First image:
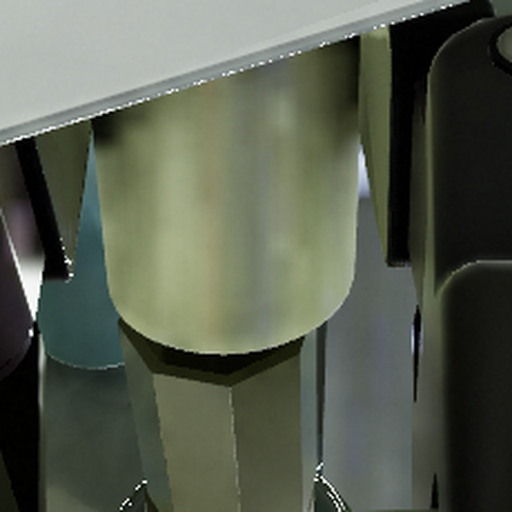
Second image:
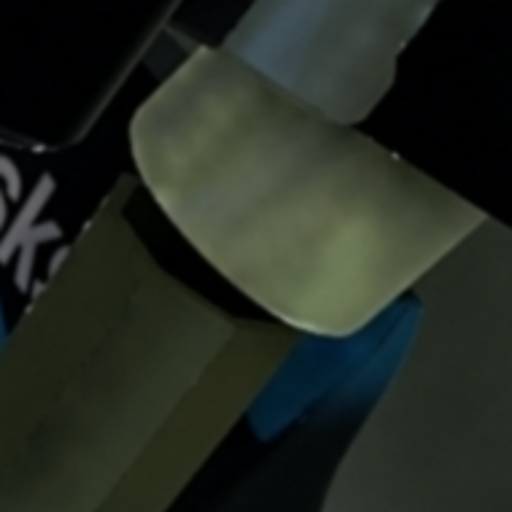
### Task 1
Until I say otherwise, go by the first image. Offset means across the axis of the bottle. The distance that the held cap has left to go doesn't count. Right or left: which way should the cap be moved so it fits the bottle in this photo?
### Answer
left

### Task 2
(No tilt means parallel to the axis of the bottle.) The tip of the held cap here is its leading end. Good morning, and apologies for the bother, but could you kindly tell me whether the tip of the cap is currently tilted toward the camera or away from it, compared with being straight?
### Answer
Toward
